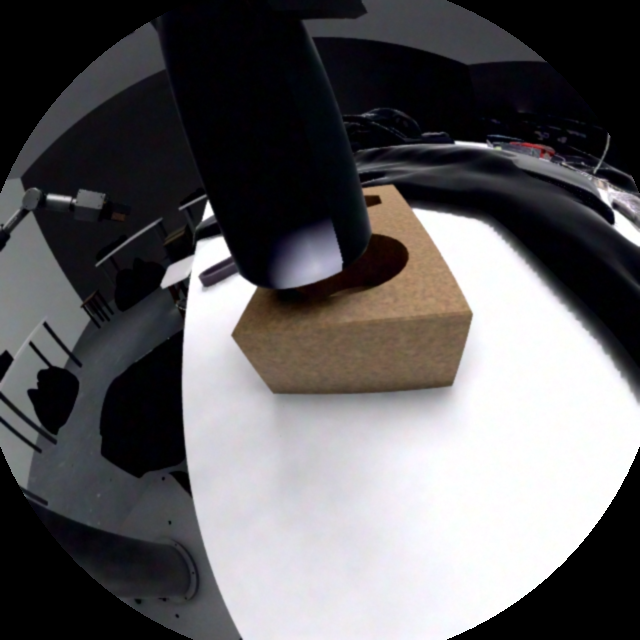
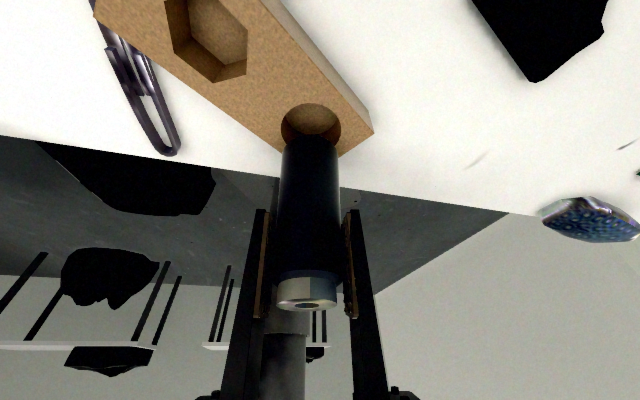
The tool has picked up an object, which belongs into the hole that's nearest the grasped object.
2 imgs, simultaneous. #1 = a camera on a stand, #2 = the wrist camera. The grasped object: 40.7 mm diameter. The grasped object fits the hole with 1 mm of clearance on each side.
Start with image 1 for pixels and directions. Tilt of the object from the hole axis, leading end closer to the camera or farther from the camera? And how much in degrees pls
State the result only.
farther, 1 degree
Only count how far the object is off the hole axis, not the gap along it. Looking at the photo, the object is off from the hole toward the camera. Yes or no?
Yes
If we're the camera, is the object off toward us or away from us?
toward us
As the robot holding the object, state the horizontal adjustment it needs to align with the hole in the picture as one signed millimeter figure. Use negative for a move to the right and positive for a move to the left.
-11.9 mm
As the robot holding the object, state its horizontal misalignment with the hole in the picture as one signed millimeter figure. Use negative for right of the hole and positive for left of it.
+11.9 mm
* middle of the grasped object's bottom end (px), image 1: x=305, y=251
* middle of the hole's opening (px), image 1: x=345, y=258
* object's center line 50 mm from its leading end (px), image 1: x=250, y=88
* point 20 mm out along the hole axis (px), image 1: x=332, y=202
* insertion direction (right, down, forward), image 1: [0.25, 0.73, 0.64]
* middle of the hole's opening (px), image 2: x=311, y=132
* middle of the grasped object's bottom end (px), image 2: x=310, y=155
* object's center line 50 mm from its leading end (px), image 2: x=309, y=212
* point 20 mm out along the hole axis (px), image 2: x=310, y=150
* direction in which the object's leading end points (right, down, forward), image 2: [-0.02, -0.80, 0.60]
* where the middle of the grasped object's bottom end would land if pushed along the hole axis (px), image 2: x=310, y=147
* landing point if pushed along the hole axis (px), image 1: x=313, y=276
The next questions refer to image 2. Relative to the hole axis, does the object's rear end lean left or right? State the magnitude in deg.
0 degrees
